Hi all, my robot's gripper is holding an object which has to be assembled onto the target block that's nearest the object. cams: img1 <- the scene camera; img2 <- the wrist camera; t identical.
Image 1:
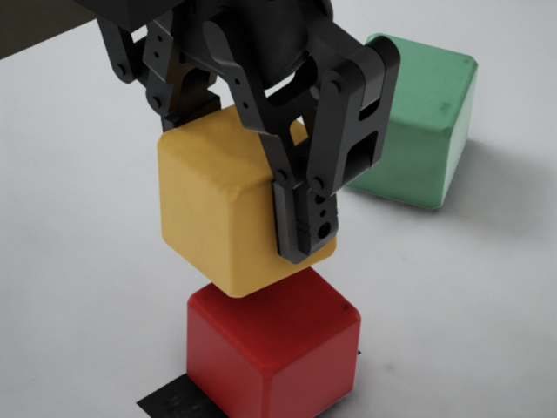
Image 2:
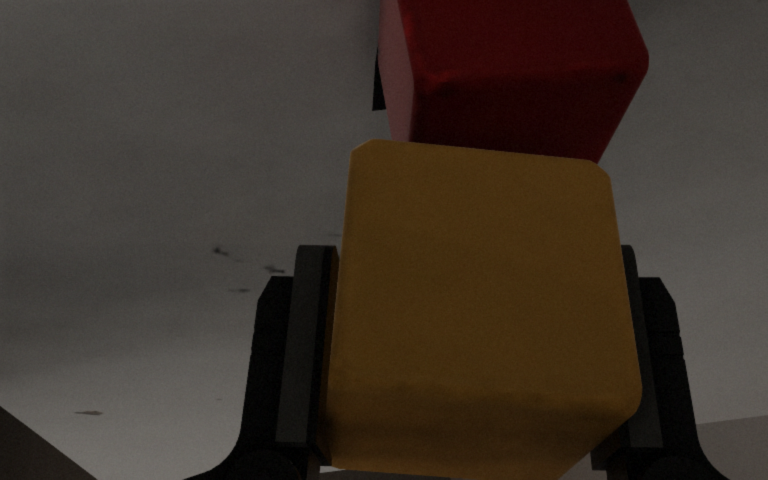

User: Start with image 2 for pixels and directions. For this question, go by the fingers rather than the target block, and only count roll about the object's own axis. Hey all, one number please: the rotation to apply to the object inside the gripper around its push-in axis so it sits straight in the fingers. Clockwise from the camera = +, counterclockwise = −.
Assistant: -8°
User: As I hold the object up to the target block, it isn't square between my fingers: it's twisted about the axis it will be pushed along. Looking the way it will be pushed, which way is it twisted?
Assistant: Clockwise
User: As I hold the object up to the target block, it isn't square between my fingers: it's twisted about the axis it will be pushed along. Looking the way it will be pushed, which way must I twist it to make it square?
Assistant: Counterclockwise
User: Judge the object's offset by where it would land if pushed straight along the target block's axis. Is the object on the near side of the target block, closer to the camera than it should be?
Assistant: Yes
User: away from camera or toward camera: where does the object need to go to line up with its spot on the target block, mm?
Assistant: away from camera, 4.8 mm
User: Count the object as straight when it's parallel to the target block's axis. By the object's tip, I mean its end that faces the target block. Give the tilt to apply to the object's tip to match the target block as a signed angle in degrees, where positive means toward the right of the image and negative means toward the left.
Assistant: -9°
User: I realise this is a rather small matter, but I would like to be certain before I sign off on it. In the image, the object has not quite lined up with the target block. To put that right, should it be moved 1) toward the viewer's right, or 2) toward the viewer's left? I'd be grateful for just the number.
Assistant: 1
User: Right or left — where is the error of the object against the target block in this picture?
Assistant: Left
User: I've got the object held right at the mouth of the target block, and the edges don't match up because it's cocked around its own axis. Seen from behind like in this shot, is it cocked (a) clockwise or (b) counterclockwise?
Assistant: a
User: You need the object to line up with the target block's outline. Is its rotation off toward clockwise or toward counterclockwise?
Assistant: It's off toward clockwise.
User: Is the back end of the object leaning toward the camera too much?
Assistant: Yes
